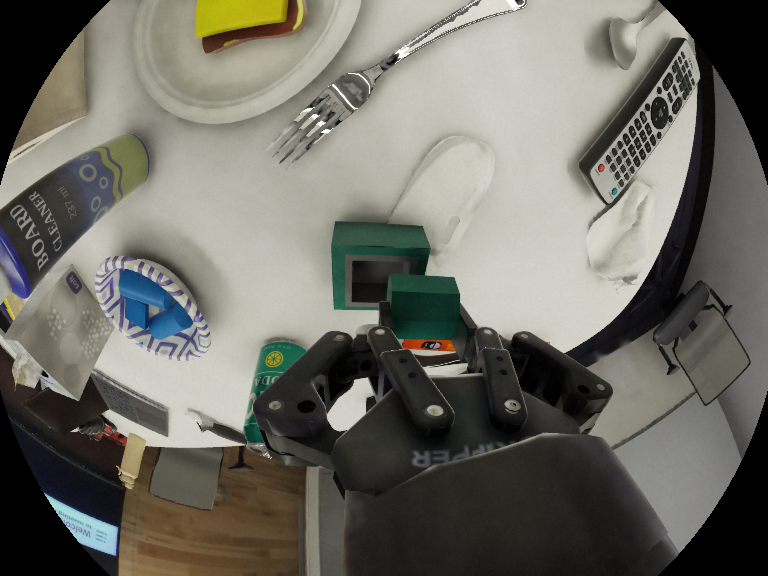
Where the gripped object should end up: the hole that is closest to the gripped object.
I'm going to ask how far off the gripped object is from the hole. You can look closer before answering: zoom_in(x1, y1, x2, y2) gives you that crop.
zoom_in(290, 160, 490, 360)
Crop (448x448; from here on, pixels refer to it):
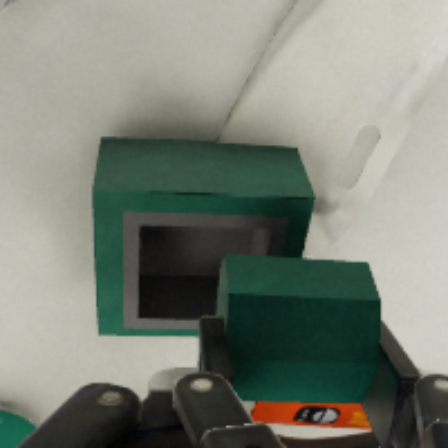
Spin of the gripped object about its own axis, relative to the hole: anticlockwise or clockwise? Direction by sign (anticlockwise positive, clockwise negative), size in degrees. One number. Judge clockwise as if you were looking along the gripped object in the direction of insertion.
1
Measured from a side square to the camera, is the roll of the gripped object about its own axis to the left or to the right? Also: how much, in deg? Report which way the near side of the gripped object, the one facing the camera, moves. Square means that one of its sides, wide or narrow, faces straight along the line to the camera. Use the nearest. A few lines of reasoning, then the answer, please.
Across its leading end, its midline runs from [218, 282] to [346, 289]
Square to the camera, that would run from [219, 296] to [348, 275]
So it's rolled about 16° to the right
So: Right, 16°
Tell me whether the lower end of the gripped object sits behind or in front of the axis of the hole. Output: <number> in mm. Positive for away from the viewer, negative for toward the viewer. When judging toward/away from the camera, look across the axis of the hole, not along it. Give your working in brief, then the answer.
Leading end at [283, 286], hole at [200, 276]
Gap along the axis ≈ 13.5 mm
Pushed straight in, it lands at [277, 258]
Its miss has a component of 5.7 px toward the viewer
Scale that way ≈ 2.35 px/mm
Offset = 5.7 / 2.35 = 2.4 mm
So: -2.4
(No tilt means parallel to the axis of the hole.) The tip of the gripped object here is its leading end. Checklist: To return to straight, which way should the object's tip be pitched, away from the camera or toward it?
The tip should be pitched 2° toward the camera.
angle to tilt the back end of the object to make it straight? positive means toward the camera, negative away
-2°
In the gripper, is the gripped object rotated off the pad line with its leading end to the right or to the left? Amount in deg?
0°
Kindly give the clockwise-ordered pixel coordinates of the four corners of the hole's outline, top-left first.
[139, 225], [271, 229], [253, 320], [137, 318]
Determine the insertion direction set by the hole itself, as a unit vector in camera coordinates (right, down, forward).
[-0.07, -0.67, 0.74]
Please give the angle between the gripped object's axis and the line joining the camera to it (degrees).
41°
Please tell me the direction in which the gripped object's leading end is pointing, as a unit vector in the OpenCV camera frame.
[-0.02, -0.64, 0.77]
